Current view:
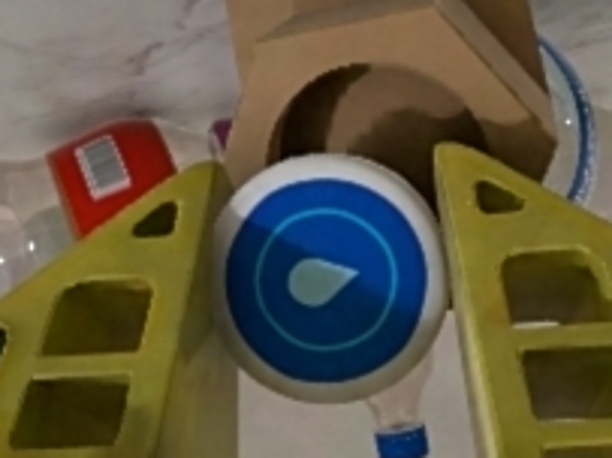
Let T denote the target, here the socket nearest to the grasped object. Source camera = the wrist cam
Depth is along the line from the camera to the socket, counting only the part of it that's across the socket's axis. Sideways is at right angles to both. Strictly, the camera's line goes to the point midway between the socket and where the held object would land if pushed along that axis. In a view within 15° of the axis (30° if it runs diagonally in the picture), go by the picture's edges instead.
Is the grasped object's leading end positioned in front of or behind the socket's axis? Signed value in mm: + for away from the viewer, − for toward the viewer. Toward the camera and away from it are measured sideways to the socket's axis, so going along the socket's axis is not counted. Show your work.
Leading end at [331, 268], socket at [376, 174]
Gap along the axis ≈ 10.3 mm
Pushed straight in, it lands at [343, 241]
Its miss has a component of 74.7 px away from the viewer
Scale that way ≈ 6.51 px/mm
Offset = 74.7 / 6.51 = 11.5 mm
Answer: 11.5
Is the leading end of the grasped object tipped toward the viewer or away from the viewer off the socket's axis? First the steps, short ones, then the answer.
Leading end at [331, 268]
10 mm back along its center line: [327, 275]
If it were straight, that would be at [318, 298]
The difference has a component of 23.5 px toward the viewer
At about 7.25 px/mm, that's 23.5 / 7.25 = 3.2 mm
Its back end leans asin(3.2 / 10) = 19° that way, so its leading end points away from the viewer
Answer: Away
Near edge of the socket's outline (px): [422, 71]
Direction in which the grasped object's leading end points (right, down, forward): [0.07, 0.07, 0.99]
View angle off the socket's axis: 19 degrees
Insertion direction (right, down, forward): [0.19, -0.23, 0.95]
